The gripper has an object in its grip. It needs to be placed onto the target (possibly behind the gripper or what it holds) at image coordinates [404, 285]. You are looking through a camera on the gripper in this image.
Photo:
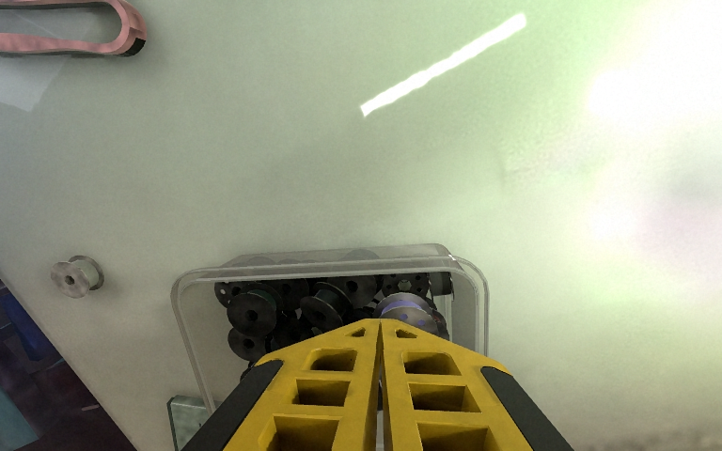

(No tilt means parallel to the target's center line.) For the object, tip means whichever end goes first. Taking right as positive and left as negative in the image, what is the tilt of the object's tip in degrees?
-4°
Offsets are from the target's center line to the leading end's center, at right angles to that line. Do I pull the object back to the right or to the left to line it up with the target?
right
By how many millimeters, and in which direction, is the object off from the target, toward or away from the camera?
3 mm toward the camera
